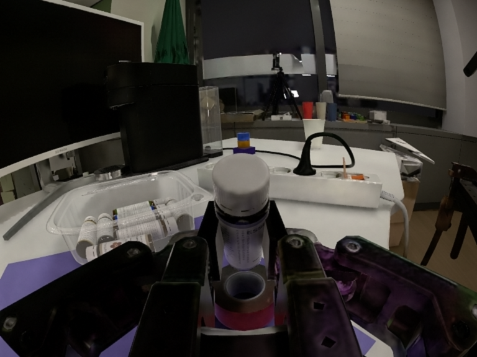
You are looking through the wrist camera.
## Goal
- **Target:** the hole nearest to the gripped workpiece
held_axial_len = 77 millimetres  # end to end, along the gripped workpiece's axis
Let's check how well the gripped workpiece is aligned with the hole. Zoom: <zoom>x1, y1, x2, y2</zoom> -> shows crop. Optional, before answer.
<zoom>120, 60, 370, 310</zoom>
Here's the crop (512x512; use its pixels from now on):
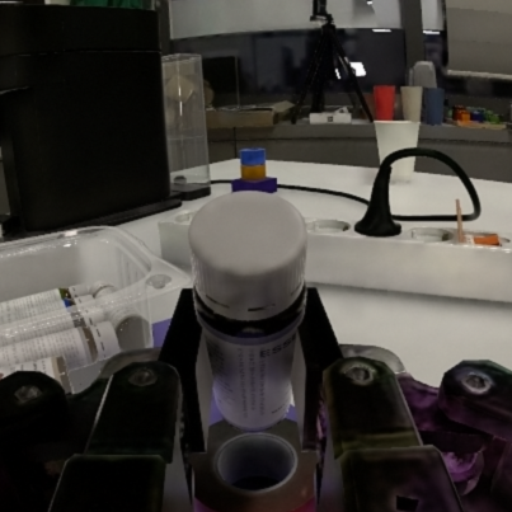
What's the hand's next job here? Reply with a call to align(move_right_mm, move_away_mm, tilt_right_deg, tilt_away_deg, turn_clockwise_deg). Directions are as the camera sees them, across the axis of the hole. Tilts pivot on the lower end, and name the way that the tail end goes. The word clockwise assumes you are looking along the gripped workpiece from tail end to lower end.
align(-0.2, -2.3, 0, 28, 0)
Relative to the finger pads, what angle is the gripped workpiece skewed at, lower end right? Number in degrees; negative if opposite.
+0.1
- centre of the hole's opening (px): (255, 460)
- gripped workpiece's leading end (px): (253, 400)
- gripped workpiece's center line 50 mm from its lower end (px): (250, 313)
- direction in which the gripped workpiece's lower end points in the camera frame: [0.03, 0.69, 0.72]
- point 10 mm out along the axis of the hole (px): (254, 441)
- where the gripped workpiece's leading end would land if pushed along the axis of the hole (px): (256, 456)
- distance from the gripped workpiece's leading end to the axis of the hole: 2.3 mm
